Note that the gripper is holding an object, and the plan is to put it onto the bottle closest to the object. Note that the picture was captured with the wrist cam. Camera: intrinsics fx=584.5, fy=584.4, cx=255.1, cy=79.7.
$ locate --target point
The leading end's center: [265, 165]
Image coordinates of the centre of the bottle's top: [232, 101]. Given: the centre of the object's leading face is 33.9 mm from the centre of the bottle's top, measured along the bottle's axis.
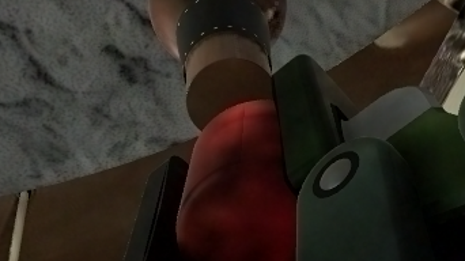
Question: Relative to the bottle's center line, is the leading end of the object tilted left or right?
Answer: right

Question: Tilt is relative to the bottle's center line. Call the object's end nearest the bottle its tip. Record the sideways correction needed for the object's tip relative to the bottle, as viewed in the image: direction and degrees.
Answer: Left, 5°

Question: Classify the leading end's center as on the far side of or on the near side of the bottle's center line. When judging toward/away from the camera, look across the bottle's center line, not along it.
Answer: near side
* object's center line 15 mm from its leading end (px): [268, 219]
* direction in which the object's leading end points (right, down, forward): [-0.01, -0.41, 0.91]
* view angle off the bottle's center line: 26°
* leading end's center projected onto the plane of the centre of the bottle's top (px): [248, 86]
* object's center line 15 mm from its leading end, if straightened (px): [276, 217]
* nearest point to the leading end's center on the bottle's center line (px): [243, 183]
